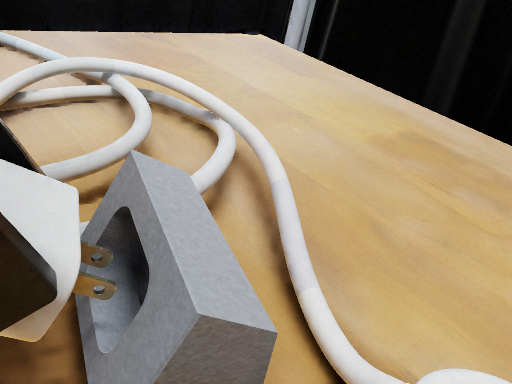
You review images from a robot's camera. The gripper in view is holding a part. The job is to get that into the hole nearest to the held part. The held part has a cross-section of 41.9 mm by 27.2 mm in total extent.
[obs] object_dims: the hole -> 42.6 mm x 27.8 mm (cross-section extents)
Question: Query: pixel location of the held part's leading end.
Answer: (112, 276)
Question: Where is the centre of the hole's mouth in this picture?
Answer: (114, 274)
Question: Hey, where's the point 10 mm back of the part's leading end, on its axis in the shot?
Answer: (78, 265)
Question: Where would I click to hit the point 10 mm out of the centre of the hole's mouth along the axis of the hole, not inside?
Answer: (80, 265)
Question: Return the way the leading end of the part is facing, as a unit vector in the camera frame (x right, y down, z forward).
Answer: [0.76, 0.36, 0.54]
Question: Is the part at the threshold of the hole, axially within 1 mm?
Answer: Yes
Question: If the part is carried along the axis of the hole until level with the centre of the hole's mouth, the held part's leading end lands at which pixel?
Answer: (113, 276)
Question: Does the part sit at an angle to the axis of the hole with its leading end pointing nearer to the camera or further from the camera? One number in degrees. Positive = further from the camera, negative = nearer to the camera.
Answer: -1
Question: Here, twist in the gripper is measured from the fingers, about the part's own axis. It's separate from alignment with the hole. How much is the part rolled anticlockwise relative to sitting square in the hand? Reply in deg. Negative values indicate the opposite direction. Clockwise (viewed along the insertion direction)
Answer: -8
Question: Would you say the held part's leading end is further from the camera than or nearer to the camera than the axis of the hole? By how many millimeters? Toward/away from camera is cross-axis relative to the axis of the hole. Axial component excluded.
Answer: Nearer, 0.1 mm
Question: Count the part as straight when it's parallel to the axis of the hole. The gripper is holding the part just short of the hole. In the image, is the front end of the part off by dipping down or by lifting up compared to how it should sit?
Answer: down
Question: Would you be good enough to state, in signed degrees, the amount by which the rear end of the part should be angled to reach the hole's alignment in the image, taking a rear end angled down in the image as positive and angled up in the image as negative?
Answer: +2°
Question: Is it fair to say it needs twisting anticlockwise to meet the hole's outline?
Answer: Yes
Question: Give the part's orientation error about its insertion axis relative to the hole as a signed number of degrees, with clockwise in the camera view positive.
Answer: 6°
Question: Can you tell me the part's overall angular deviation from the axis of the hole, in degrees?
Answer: 2°
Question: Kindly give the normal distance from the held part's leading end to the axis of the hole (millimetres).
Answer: 0.7 mm
